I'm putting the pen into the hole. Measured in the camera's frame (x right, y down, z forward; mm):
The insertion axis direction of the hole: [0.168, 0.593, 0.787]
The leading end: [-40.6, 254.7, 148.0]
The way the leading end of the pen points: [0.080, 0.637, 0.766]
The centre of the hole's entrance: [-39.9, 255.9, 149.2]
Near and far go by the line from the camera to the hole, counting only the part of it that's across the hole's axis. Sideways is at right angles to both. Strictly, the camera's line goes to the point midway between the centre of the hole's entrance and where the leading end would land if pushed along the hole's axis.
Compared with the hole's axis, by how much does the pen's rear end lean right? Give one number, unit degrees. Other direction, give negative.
2
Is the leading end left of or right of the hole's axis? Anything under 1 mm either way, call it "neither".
neither
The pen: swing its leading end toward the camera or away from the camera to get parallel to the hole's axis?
Toward
